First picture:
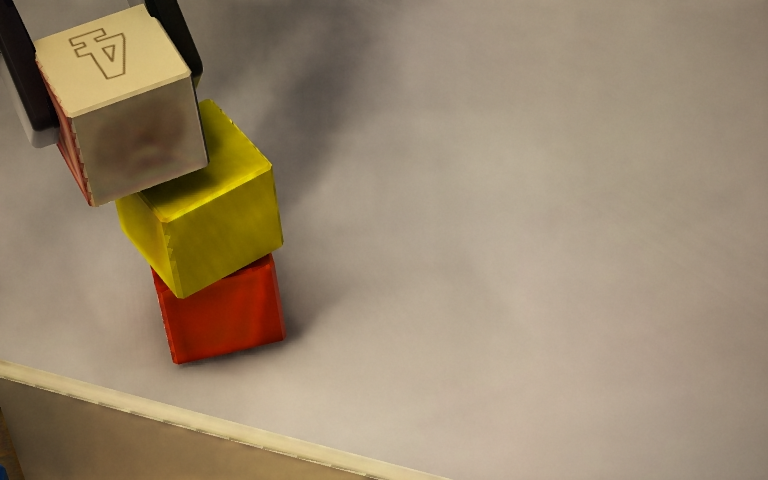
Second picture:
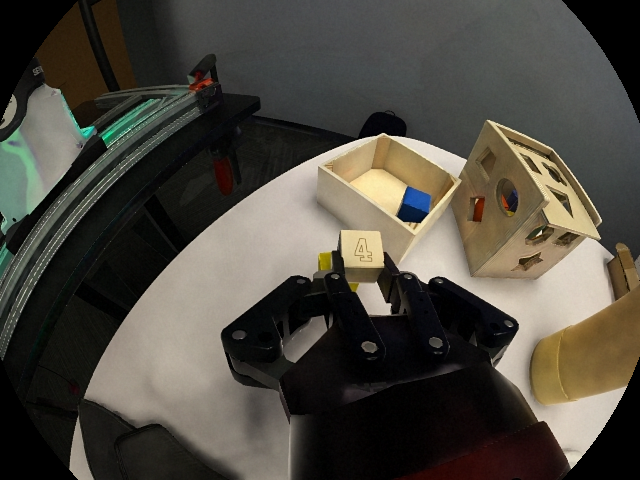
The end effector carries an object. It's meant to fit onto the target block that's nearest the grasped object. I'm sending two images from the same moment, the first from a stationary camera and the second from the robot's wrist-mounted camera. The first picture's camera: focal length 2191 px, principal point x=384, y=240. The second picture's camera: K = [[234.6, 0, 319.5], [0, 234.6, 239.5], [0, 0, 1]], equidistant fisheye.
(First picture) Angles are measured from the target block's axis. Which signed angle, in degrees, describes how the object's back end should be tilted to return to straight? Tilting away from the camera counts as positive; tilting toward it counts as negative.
-2°

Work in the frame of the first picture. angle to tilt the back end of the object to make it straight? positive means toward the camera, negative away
+2°

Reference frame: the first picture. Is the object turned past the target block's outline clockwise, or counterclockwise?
clockwise

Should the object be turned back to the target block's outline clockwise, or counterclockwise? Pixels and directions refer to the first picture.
counterclockwise

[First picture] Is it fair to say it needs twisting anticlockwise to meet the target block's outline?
Yes

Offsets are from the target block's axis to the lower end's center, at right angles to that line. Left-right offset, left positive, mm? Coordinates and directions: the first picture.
12.6 mm

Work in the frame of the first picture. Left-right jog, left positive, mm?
-12.6 mm
